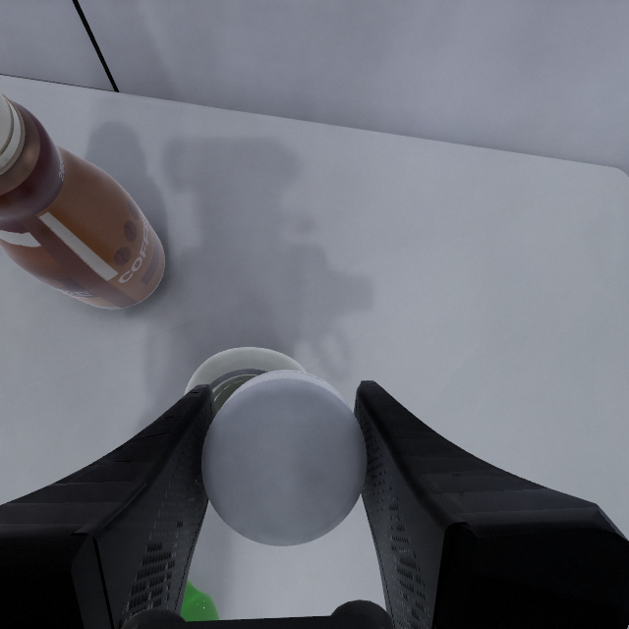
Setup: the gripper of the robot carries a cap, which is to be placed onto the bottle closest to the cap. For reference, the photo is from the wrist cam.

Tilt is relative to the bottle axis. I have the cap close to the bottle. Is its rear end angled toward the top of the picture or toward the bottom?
Bottom
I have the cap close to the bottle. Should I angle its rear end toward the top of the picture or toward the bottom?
Top
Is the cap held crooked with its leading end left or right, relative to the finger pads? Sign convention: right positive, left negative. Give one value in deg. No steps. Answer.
0
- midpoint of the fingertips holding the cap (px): (286, 413)
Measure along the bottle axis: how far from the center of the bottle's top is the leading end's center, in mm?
Can't tell exactly when looking along the axis: roughly 6 to 20 mm. A side view would settle it.
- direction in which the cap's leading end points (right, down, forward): [-0.05, 0.03, 1.00]
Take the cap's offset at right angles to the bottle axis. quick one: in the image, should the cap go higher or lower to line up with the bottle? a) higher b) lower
a
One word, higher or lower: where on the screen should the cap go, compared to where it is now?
higher
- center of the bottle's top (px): (248, 426)
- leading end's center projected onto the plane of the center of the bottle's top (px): (283, 437)
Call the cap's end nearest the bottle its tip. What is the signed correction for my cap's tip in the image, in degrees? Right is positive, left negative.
-5°
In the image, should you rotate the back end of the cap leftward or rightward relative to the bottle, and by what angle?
Rightward, 5°
